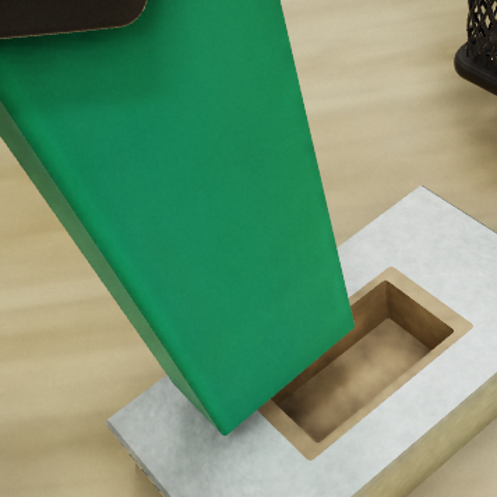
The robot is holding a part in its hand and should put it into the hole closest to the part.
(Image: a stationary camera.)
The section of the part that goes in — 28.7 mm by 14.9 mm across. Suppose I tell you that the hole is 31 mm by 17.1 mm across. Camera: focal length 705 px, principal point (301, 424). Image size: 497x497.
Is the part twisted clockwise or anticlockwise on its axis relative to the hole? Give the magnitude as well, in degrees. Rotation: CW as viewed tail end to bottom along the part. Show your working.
Across its bottom, its midline runs from (198, 411) to (327, 303)
Matched to the hole, that would run from (197, 410) to (327, 304)
So it's rolled about 0°
=> 0°
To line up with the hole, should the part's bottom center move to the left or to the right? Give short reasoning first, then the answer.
Bottom at (264, 356), hole at (353, 356)
Gap along the axis ≈ 3.6 mm
Pushed straight in, it lands at (268, 368)
Its miss has a component of 85.5 px to the left
Scale that way ≈ 5.85 px/mm
Offset = 85.5 / 5.85 = 14.6 mm
=> right
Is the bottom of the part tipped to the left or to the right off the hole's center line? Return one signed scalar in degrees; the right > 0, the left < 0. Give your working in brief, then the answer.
Bottom at (264, 356)
50 mm back along its center line: (151, 100)
If it were straight, that would be at (170, 85)
The difference has a component of 21.2 px to the left
At about 9.34 px/mm, that's 21.2 / 9.34 = 2.3 mm
Its tail end leans asin(2.3 / 50) = 3° that way, so its bottom points to the right
=> 3
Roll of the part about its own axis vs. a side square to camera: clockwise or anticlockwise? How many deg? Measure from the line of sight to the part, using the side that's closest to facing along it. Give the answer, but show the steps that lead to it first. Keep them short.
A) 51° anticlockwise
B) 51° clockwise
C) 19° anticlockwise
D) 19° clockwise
Across its bottom, its midline runs from (198, 411) to (327, 303)
Square to the camera, that would run from (185, 390) to (342, 321)
So it's rolled about 19° anticlockwise
=> C
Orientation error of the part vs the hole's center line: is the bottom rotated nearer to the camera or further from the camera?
further
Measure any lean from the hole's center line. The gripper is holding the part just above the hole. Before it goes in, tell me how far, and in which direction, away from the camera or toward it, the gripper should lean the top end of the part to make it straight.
2 degrees, away from the camera
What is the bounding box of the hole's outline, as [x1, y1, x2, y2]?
[252, 278, 455, 444]
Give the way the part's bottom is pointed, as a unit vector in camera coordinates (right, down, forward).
[0.19, 0.46, 0.87]
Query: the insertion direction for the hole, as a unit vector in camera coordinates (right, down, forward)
[0.16, 0.50, 0.85]
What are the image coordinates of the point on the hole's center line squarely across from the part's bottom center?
(351, 344)
